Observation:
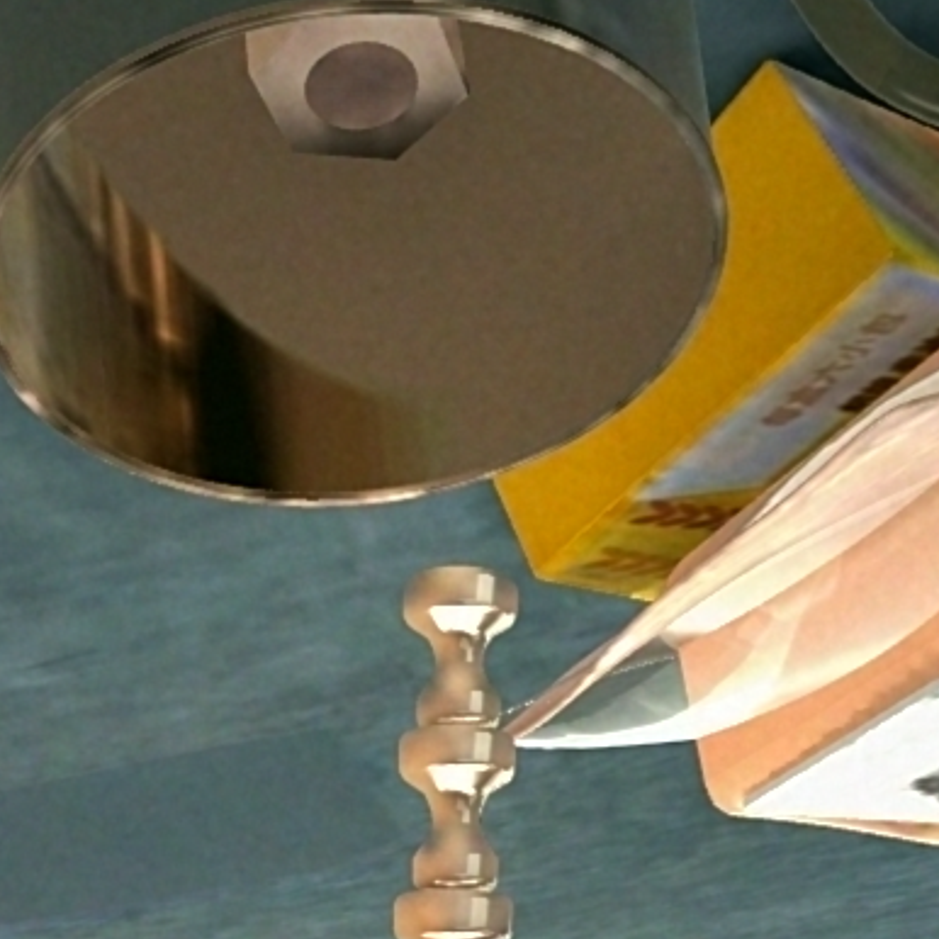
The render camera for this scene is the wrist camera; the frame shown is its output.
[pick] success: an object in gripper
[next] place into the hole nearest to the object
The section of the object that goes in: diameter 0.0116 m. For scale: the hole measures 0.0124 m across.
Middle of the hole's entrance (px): (361, 86)
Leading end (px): (460, 581)
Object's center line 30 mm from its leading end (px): (456, 874)
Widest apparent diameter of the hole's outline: 114 px
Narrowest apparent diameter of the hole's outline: 86 px
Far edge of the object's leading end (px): (463, 598)
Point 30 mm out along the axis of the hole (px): (389, 305)
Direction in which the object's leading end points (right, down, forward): [0.02, -0.97, 0.24]
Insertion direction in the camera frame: [-0.10, -0.89, 0.43]
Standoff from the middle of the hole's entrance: 55 mm
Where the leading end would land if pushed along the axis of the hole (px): (403, 170)
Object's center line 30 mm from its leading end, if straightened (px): (498, 857)
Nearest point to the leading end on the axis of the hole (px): (416, 516)

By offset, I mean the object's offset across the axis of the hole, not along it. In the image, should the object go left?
Yes

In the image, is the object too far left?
No

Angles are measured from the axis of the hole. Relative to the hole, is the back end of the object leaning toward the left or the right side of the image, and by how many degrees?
Toward the left side, 8 degrees

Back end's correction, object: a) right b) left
a

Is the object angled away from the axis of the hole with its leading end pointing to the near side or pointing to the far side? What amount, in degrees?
Near side, 11 deg

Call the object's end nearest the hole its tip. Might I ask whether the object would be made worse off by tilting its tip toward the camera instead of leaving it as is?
Yes

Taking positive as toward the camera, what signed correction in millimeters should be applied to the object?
+13 mm
